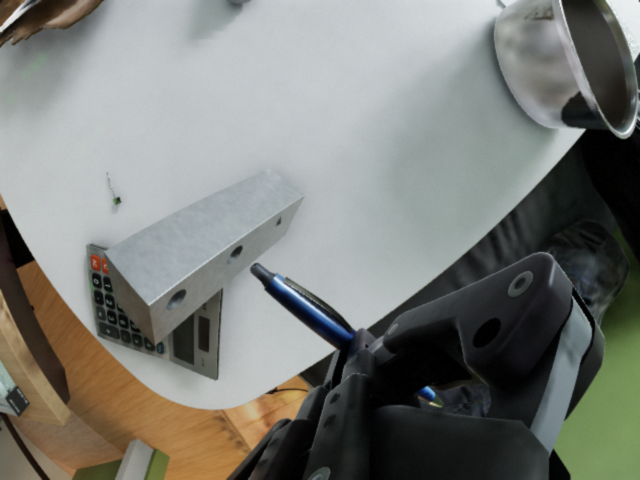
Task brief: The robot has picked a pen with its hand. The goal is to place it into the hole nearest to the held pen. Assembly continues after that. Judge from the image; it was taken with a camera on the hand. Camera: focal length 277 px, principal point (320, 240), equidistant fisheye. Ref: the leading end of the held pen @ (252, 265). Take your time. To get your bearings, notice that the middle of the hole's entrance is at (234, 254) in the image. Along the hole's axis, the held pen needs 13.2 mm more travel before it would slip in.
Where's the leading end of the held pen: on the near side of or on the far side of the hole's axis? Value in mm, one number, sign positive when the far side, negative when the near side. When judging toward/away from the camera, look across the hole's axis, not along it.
-11.0
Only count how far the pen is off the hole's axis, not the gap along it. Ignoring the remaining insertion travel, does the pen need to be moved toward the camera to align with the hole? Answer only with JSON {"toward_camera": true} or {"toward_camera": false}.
{"toward_camera": false}
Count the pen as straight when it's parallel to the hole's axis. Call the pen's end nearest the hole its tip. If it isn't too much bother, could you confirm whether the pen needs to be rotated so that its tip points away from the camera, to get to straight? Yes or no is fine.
Yes
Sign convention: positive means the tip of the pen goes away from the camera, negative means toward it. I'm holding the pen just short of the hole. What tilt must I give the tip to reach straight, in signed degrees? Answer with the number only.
13
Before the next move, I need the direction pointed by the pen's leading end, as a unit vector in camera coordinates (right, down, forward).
[-0.76, -0.64, -0.11]
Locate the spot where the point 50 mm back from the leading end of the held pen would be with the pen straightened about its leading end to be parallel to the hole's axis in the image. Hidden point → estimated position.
(340, 332)
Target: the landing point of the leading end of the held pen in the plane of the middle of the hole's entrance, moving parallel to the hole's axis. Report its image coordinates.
(230, 248)
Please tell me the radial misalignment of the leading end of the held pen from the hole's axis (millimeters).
11.1 mm
